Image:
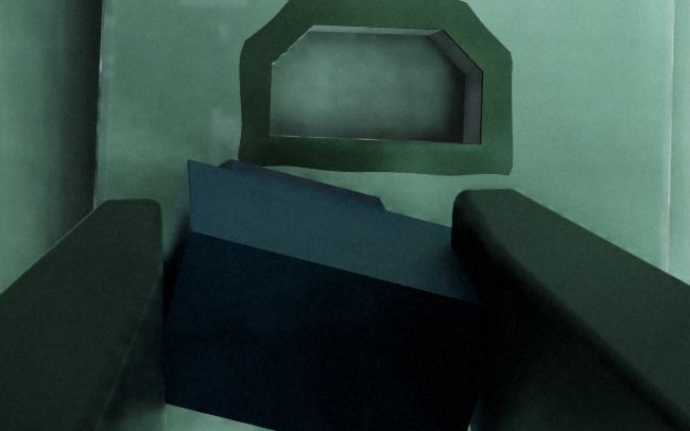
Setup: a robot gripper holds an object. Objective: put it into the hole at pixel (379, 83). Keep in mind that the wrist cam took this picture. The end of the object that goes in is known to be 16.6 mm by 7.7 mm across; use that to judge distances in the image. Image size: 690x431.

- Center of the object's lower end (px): (292, 222)
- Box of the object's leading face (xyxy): [182, 161, 392, 287]
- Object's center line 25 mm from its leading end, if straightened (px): (302, 249)
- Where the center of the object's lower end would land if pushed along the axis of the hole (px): (289, 214)
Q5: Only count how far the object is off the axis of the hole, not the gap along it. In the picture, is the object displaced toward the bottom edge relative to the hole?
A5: Yes
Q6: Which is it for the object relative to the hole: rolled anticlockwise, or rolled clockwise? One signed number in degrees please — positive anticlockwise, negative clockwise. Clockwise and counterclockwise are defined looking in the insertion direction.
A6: -11
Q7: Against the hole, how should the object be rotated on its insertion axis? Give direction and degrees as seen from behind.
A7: Anticlockwise 11°
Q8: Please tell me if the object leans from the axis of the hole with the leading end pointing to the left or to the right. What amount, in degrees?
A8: Left, 3°
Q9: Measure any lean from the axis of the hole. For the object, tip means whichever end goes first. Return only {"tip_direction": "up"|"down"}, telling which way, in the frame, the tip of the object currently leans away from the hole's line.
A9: {"tip_direction": "up"}
